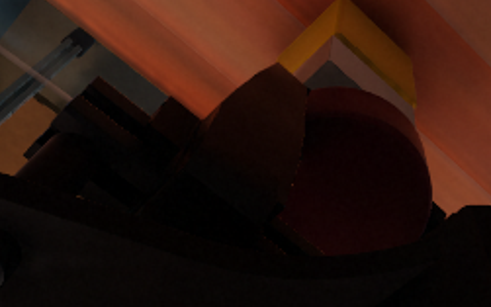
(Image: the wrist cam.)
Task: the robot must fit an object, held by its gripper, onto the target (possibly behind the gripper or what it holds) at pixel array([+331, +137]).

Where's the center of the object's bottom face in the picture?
(335, 169)
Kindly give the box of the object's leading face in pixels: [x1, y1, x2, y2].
[245, 84, 423, 245]
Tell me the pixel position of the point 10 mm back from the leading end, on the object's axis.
(337, 191)
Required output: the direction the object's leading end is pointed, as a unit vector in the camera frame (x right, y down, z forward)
[-0.05, -0.35, 0.93]
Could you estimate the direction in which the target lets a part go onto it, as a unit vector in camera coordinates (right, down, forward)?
[0.05, -0.49, 0.87]
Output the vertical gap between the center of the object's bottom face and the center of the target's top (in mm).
8.3
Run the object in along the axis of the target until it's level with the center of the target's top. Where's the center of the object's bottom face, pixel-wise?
(337, 149)
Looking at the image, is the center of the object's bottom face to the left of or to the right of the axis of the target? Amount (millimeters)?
1.8 mm right
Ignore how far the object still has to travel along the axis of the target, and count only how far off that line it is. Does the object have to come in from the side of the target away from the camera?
Yes
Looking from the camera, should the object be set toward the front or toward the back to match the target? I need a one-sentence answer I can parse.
It should be set toward the front.
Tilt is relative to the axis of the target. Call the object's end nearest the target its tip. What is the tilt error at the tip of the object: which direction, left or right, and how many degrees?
Left, 5.0°
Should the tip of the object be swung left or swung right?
It should be swung right.
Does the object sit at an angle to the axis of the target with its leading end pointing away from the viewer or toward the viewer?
Away
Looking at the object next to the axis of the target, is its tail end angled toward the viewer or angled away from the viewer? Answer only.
Toward
